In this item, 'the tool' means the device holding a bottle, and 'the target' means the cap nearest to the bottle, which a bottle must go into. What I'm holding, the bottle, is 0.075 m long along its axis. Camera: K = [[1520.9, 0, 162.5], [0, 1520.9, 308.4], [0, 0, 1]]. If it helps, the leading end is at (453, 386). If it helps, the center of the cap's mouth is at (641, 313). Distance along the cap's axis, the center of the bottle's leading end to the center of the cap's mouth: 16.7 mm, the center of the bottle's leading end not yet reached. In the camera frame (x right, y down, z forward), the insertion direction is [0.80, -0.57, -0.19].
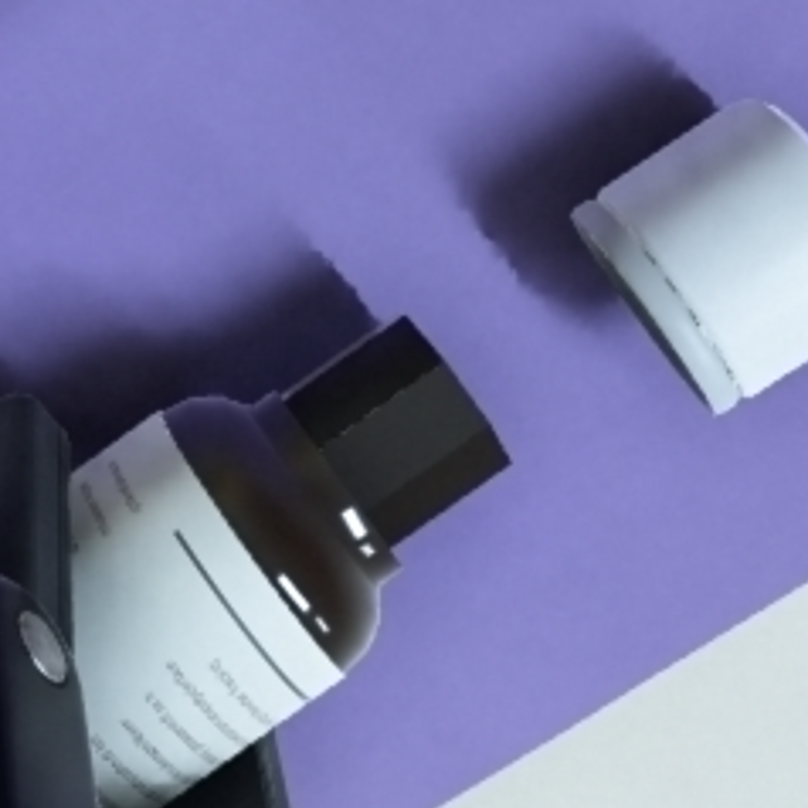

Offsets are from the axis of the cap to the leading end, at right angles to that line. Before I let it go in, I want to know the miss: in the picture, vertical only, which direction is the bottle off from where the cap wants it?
Up

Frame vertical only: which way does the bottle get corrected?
Toward the bottom

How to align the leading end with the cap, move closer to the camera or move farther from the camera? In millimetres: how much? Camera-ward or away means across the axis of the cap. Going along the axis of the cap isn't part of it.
Unclear from this view: somewhere between 16.0 mm closer and 6.0 mm farther. A closer look or another angle would help.

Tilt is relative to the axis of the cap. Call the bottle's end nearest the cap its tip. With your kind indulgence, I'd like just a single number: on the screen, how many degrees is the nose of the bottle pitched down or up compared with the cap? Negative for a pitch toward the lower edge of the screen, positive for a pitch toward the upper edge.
+2°

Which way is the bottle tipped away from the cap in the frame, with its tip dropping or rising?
rising

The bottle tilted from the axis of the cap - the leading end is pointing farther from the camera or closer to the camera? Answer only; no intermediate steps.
Farther

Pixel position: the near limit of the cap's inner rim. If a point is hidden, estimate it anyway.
(648, 311)

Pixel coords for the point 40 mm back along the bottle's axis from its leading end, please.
(83, 650)

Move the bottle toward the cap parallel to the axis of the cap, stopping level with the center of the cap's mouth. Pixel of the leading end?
(617, 277)

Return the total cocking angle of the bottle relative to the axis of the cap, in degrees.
10°
